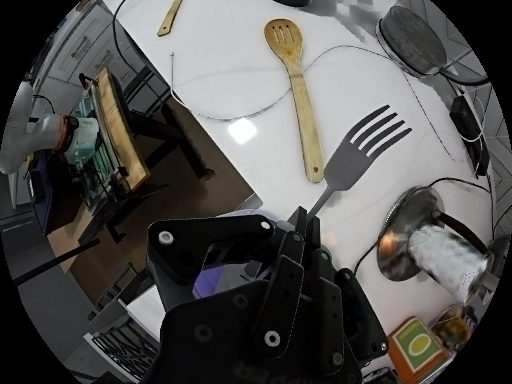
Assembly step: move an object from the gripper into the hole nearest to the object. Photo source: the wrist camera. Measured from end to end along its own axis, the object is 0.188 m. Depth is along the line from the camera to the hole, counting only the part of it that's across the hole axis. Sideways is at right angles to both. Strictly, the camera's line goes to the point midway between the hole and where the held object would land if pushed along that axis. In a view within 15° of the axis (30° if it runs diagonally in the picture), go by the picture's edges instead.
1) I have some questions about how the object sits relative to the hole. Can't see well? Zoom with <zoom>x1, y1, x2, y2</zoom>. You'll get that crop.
<zoom>170, 230, 270, 330</zoom>
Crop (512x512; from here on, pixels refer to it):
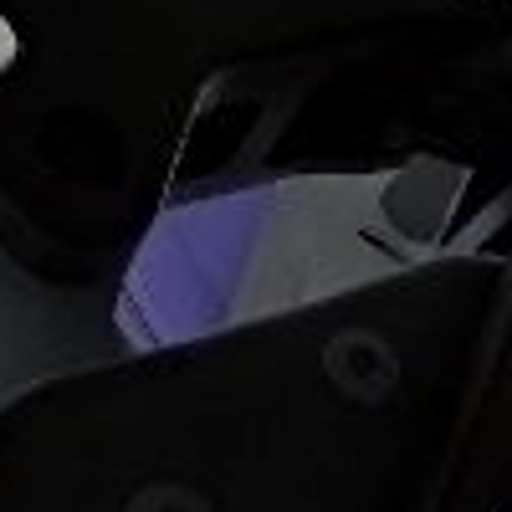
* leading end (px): [408, 235]
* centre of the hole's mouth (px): [402, 259]
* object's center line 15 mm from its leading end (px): [441, 204]
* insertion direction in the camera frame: [-0.62, 0.77, 0.16]
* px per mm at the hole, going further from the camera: 2.5
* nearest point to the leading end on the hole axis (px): [411, 249]
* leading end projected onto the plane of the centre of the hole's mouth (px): [398, 244]
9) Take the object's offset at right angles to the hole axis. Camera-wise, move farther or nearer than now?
Nearer
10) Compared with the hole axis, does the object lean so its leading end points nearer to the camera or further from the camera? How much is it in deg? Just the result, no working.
further, 22°
